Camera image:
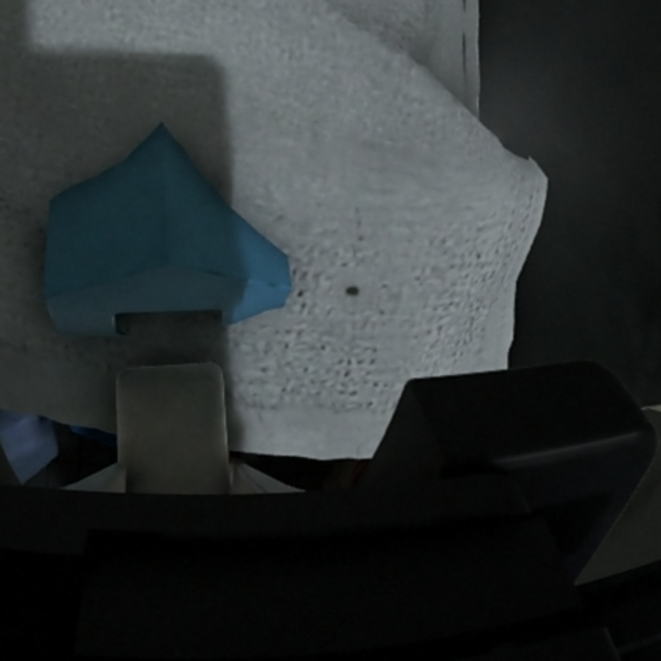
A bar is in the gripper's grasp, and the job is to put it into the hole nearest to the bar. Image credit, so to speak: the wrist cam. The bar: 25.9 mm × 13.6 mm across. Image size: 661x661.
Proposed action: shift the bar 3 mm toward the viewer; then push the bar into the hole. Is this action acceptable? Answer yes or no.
No. Turn the bar 7.2° clockwise, as seen from its rear end. Then make that move, and push it straight in.
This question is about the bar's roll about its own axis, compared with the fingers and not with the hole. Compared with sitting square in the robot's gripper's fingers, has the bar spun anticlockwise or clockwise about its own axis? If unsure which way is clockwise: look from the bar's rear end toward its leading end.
anticlockwise
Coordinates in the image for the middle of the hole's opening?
(168, 323)
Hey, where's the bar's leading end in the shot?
(170, 370)
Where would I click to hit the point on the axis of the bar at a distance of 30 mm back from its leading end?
(175, 487)
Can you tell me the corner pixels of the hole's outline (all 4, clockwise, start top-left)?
(110, 312), (225, 308), (221, 331), (114, 335)
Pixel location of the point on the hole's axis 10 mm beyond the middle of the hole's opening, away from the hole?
(169, 360)
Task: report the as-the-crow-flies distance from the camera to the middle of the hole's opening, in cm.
17.3 cm
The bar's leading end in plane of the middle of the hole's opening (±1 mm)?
no
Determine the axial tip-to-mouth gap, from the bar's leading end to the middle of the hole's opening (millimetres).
12 mm
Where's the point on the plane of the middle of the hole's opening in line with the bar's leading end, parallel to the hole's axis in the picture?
(168, 327)
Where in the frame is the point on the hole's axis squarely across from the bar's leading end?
(170, 366)
